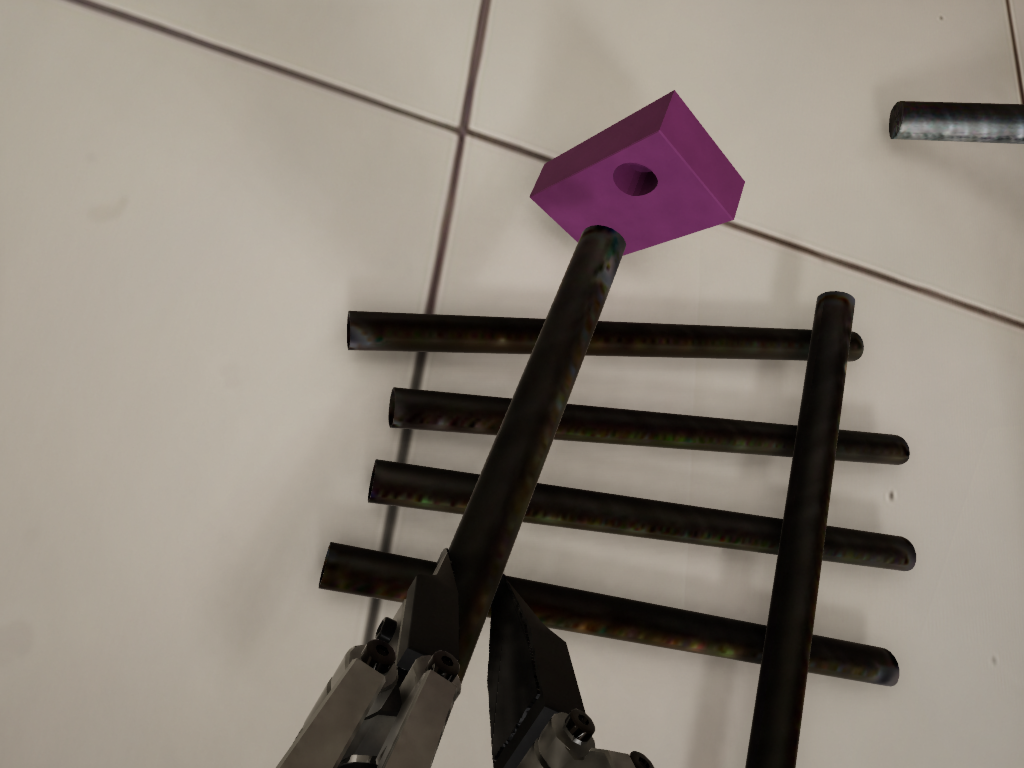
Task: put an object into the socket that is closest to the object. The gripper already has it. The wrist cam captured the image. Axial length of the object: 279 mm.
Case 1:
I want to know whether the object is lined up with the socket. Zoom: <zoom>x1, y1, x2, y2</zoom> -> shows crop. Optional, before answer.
<zoom>460, 60, 770, 370</zoom>
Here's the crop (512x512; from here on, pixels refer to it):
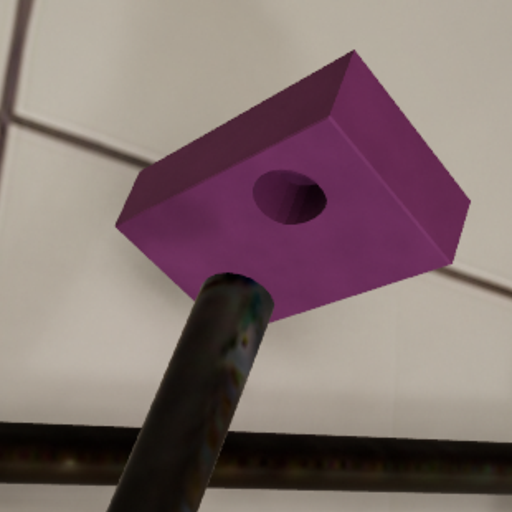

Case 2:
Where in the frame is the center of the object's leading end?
(237, 300)

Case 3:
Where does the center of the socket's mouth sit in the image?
(289, 198)

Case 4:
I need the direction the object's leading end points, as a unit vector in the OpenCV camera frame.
[0.36, -0.83, 0.43]

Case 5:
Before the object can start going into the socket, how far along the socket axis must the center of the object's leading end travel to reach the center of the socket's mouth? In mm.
34.7 mm

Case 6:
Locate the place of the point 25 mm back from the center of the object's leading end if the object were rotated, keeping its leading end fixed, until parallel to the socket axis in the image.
(204, 385)

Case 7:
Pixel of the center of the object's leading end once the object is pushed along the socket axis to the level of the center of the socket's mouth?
(278, 193)

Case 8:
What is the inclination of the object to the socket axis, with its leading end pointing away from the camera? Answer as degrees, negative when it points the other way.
5

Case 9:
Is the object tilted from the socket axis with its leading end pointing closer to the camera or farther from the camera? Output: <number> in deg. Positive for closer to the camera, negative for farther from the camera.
-5

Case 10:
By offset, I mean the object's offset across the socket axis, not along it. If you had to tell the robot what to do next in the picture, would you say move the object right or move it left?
I'd say move it right.

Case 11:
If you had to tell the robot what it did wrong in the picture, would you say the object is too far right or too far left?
I'd say it's too far left.
